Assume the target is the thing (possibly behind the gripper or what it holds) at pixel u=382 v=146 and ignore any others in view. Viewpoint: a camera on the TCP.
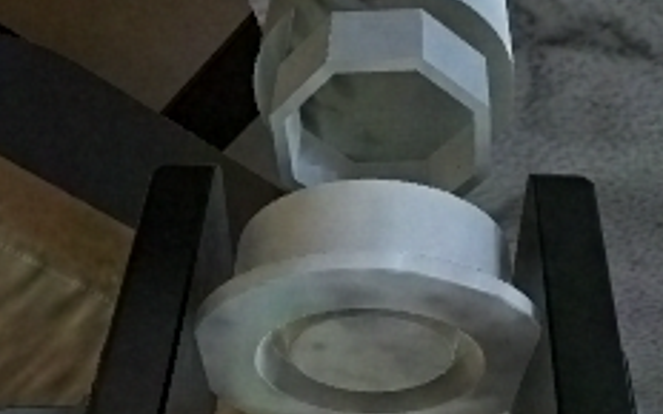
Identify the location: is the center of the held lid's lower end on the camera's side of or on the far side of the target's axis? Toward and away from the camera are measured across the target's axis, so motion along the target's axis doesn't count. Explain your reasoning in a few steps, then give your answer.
Leading end at [374, 258], target at [382, 146]
Gap along the axis ≈ 3.6 mm
Pushed straight on, it lands at [375, 233]
Its miss has a component of 87.2 px away from the camera
Scale that way ≈ 7.08 px/mm
Offset = 87.2 / 7.08 = 12.3 mm
Answer: Far side
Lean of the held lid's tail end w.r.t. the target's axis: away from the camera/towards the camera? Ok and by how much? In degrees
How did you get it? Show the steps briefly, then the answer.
If it were straight, the held lid would be seen about 47° from end-on
It's seen about 58° from end-on
Its tail end leans 58 - 47 = 11° away from the camera, so its leading end points towards the camera
Answer: Away, 11°
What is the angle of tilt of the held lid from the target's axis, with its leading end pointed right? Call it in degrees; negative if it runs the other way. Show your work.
Leading end at [374, 258]
10 mm back along its center line: [371, 345]
If it were straight, that would be at [370, 334]
The difference has a component of 0.9 px right
At about 10.26 px/mm, that's 0.9 / 10.26 = 0.1 mm
Its tail end leans asin(0.1 / 10) = 1° that way, so its leading end points left
Answer: -1
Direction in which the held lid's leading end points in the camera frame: [0.01, -0.76, 0.65]
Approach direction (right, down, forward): [0.01, -0.61, 0.79]
